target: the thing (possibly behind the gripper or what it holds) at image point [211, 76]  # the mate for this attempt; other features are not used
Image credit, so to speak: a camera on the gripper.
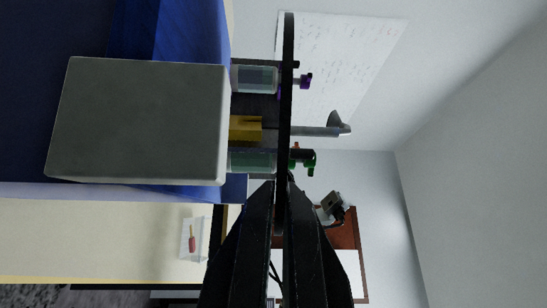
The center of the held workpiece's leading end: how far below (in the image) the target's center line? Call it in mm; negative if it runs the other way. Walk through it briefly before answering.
Leading end at (278, 128), target at (211, 76)
Gap along the axis ≈ 34.3 mm
Pushed straight on, it lands at (210, 125)
Its miss has a component of 49.1 px toward the bottom of the picture
Scale that way ≈ 2.04 px/mm
Offset = 49.1 / 2.04 = 24.1 mm
So: +24.1
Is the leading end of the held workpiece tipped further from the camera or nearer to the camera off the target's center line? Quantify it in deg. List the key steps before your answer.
If it were straight, the held workpiece would be seen about 94° from end-on
It's seen about 90° from end-on
Its back end leans 94 - 90 = 4° nearer to the camera, so its leading end points further from the camera
So: 4° further
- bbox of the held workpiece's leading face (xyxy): [273, 12, 284, 235]
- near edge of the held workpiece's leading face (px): (277, 144)
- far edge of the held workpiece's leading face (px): (278, 122)
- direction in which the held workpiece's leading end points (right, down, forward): [-1.00, -0.05, 0.02]
